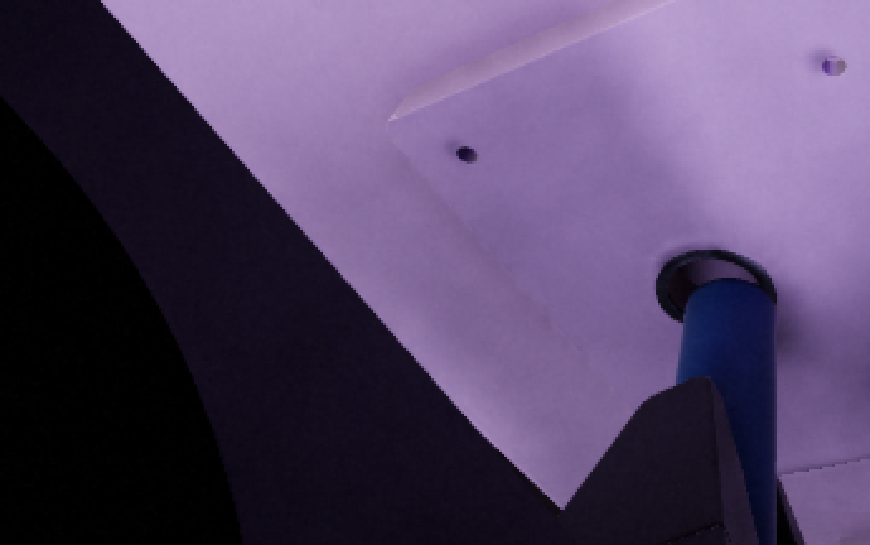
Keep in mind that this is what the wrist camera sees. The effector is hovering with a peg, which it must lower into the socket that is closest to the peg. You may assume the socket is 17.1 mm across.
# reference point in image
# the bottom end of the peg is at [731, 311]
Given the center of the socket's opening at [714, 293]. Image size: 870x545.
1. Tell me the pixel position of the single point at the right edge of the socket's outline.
[762, 300]
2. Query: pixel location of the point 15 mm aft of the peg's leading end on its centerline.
[726, 377]
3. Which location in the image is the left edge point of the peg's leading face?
[685, 305]
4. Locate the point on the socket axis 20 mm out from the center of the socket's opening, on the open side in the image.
[700, 391]
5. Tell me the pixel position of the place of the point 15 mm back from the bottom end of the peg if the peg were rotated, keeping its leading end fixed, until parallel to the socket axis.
[722, 385]
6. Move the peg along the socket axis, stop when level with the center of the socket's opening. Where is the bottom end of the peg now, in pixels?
[732, 295]
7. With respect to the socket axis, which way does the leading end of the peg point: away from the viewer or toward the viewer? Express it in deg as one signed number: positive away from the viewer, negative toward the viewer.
7
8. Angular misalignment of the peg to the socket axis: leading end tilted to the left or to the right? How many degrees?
left, 2 deg
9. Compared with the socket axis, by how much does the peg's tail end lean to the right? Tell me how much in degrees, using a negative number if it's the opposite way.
2
